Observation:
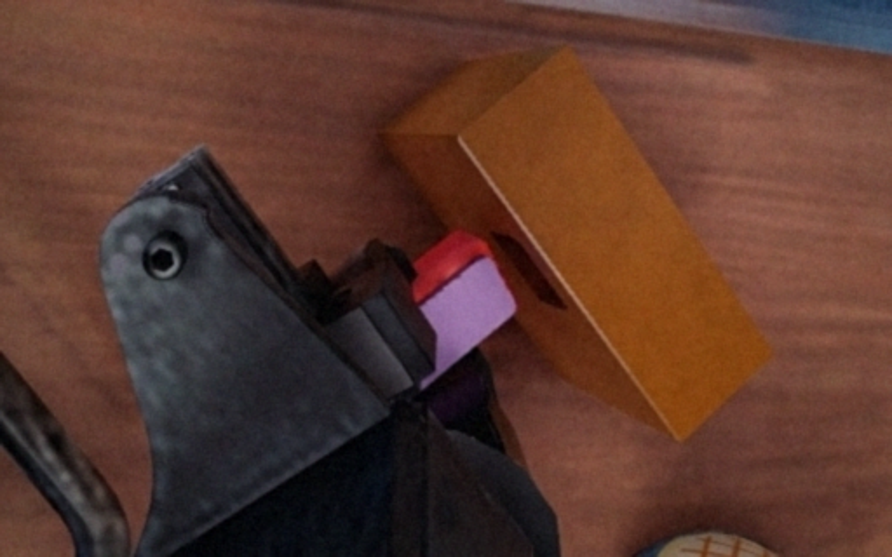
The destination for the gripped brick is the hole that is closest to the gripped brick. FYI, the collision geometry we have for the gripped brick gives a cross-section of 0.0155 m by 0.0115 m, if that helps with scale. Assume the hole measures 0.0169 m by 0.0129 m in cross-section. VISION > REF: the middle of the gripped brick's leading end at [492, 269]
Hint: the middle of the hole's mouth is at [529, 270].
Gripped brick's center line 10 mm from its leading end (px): [450, 303]
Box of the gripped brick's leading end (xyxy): [458, 229, 521, 305]
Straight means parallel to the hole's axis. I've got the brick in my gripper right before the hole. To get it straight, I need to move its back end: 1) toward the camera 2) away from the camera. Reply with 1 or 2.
2
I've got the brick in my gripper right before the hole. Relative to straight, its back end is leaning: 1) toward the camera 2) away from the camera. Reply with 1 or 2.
1
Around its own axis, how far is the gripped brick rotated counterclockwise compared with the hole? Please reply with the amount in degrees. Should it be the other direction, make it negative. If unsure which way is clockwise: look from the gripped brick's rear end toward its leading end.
-14
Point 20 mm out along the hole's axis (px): [443, 346]
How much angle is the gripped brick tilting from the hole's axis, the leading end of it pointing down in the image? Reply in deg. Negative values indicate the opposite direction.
+2
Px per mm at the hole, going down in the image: 5.7
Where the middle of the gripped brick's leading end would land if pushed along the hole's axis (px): [507, 256]
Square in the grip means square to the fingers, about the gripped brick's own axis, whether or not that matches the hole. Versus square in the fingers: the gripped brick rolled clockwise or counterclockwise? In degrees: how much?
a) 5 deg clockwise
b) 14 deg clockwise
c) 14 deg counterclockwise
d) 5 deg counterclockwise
b
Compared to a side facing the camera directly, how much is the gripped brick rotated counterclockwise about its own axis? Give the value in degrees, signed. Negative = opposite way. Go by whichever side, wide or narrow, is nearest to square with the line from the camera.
-33
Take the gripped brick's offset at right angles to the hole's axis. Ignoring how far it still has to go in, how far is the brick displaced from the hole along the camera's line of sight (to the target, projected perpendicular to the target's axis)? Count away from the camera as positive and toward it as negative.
+5.2 mm
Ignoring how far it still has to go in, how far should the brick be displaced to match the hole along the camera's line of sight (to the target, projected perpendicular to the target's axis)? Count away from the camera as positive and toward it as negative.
-5.2 mm
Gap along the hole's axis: 3.6 mm
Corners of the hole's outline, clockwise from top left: [488, 230], [516, 237], [571, 313], [540, 301]
